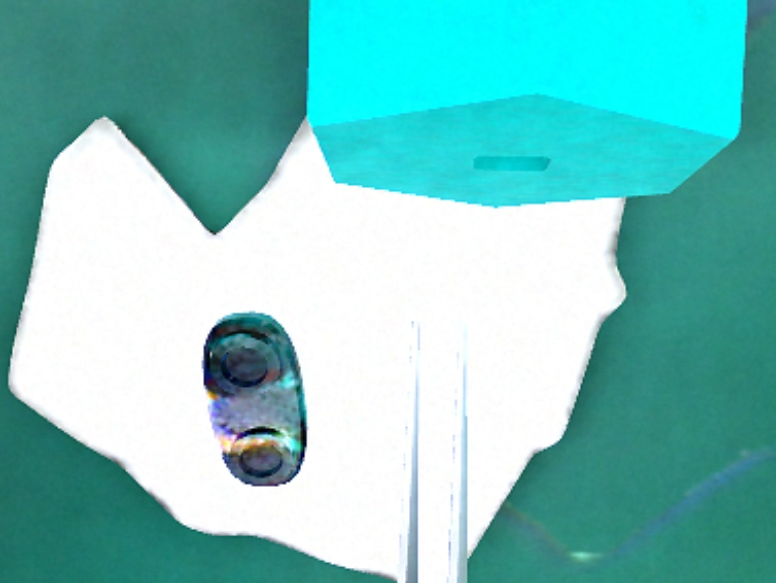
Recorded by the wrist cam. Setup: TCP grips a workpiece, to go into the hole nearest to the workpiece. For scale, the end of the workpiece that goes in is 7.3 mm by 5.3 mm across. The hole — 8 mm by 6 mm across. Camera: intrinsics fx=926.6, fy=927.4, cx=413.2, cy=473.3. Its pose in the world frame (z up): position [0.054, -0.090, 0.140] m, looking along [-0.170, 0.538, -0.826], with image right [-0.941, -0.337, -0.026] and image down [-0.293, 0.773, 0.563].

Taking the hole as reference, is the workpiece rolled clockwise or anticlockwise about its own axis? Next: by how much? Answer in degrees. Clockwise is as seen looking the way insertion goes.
15 deg anticlockwise

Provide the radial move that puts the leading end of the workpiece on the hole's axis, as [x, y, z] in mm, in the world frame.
[-6.6, -2.5, 0.5]

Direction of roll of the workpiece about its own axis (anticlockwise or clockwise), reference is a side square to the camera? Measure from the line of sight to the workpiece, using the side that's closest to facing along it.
anticlockwise

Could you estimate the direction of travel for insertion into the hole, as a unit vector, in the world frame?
[0.27, -0.82, -0.49]

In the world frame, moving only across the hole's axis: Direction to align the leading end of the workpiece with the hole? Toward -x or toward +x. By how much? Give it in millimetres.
7 mm -x

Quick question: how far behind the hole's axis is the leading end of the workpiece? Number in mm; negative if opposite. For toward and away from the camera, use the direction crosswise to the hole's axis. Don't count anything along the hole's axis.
0
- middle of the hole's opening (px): [511, 163]
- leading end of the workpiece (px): [439, 319]
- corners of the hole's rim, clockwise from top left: [475, 155], [552, 157], [545, 171], [472, 169]
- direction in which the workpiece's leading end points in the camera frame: [0.02, -1.00, -0.07]
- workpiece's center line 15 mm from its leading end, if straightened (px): [434, 458]
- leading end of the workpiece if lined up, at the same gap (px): [504, 321]
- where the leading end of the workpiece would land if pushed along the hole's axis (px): [444, 163]
